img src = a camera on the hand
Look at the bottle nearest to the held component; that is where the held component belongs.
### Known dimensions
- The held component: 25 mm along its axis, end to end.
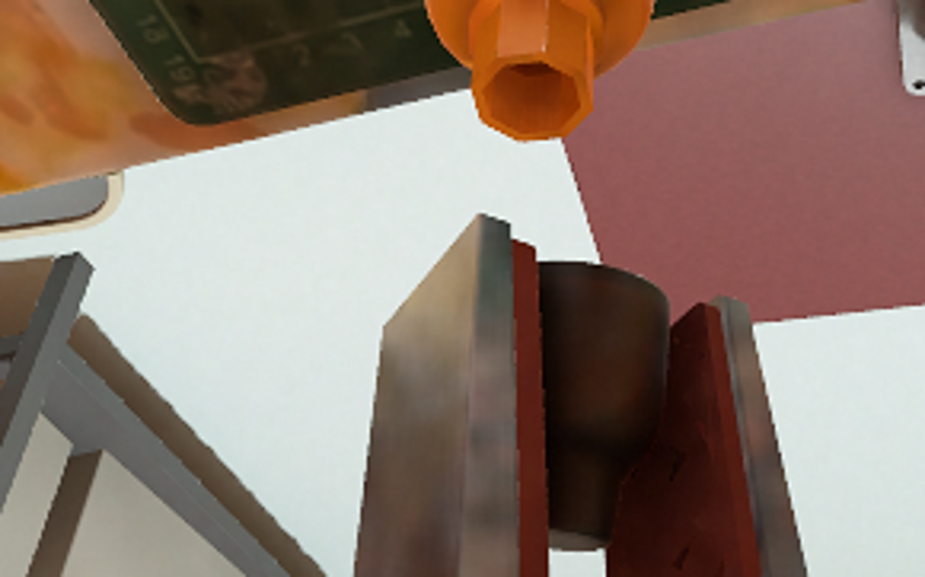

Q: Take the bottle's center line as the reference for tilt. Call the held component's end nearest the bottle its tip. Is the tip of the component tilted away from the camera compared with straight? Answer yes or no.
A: no
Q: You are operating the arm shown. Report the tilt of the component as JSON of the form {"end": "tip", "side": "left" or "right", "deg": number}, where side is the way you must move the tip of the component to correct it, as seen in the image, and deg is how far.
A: {"end": "tip", "side": "left", "deg": 3}
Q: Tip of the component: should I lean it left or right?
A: Left.
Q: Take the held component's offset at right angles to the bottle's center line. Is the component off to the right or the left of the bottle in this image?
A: The right
